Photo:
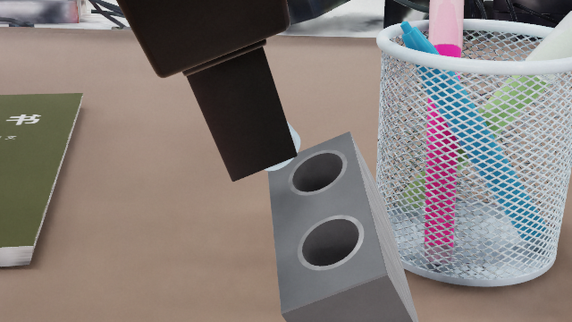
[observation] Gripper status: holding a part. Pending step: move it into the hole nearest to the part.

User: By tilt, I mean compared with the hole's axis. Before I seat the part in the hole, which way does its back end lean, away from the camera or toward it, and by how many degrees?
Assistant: Toward the camera, by 5.3 degrees.
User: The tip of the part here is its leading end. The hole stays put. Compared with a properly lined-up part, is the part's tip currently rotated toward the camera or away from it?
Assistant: The tip is rotated 5.3° away from the camera.
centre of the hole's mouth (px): (317, 172)
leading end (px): (279, 150)
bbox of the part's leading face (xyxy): [258, 130, 300, 171]
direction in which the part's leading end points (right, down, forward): [0.52, 0.58, 0.63]
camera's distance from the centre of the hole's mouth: 23.5 cm
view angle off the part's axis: 51.6°
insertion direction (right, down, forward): [0.41, 0.71, 0.57]
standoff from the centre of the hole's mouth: 13.7 mm
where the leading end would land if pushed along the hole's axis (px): (297, 181)
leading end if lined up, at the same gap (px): (300, 140)
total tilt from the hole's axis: 10.4°
